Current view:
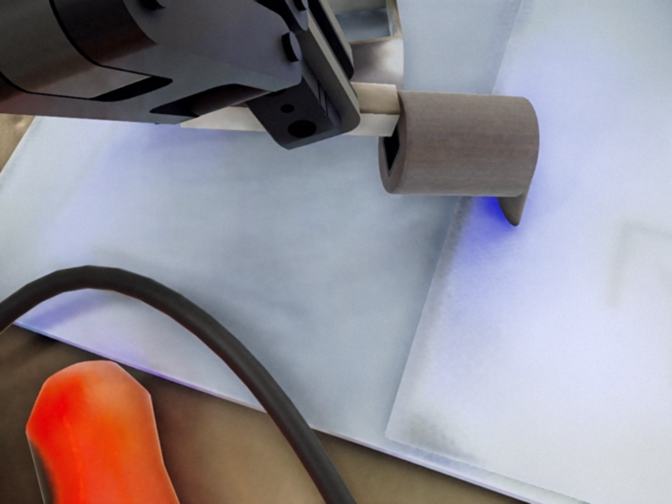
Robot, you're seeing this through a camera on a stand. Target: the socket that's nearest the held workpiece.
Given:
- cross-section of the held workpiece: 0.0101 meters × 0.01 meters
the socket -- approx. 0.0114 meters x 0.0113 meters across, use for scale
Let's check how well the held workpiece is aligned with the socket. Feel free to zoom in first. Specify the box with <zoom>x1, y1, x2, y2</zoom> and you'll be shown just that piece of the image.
<zoom>270, 20, 500, 250</zoom>
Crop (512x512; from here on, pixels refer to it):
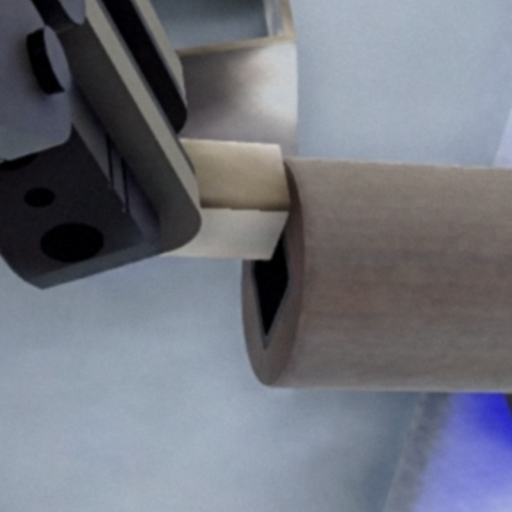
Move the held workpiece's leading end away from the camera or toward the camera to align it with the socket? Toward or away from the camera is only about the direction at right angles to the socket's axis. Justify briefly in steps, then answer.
Leading end at (273, 202), socket at (270, 273)
Gap along the axis ≈ 0.4 mm
Pushed straight in, it lands at (277, 203)
Its miss has a component of 3.1 px toward the camera
Scale that way ≈ 2.34 px/mm
Offset = 3.1 / 2.34 = 1.3 mm
=> Away
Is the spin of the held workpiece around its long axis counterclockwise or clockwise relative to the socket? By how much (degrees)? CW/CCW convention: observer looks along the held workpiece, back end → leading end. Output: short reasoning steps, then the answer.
Across its leading end, its midline runs from (267, 171) to (280, 235)
Matched to the socket, that would run from (267, 170) to (279, 235)
So it's rolled about 0°
=> 0 degrees
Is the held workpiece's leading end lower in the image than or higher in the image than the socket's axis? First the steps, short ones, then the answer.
Leading end at (273, 202), socket at (270, 273)
Gap along the axis ≈ 0.4 mm
Pushed straight in, it lands at (277, 203)
Its miss has a component of 70.6 px up in the image
Scale that way ≈ 8.56 px/mm
Offset = 70.6 / 8.56 = 8.2 mm
=> Higher
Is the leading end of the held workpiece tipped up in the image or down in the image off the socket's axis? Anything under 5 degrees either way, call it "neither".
neither
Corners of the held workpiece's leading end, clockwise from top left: (278, 141), (291, 206), (269, 263), (257, 199)
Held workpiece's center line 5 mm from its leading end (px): (232, 200)
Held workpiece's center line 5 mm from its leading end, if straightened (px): (232, 201)
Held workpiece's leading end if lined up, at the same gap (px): (267, 273)
